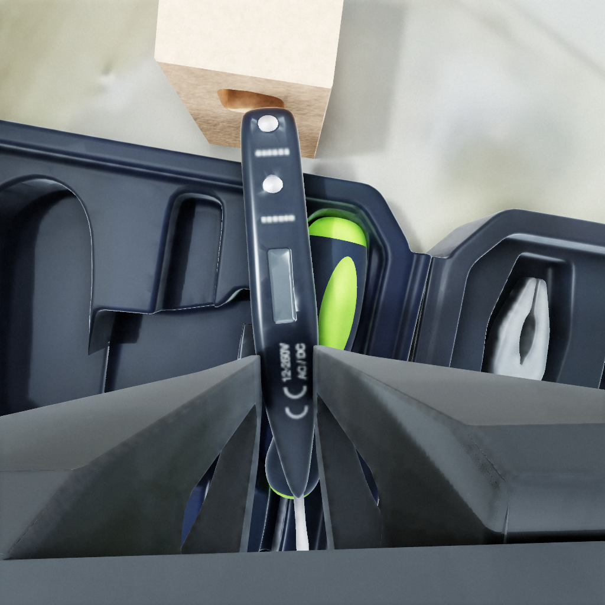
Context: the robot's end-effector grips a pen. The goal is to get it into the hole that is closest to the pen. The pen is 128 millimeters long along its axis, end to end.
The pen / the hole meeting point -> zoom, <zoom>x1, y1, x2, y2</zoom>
<zoom>70, 0, 440, 370</zoom>
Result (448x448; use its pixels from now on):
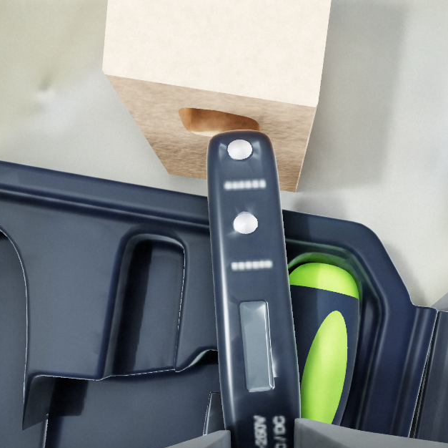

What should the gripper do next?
Swing the pen's back end 11.6° to the left, pivoting on its leading end. Move the pen 4 mm to the left and 5 mm away from the viewer. Then slide it straight in.
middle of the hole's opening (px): (220, 125)
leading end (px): (239, 134)
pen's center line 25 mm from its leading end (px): (249, 253)
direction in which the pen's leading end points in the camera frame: [-0.08, -0.99, -0.10]
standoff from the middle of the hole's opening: 3 mm
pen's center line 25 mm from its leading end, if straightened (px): (225, 253)
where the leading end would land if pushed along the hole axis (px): (240, 120)
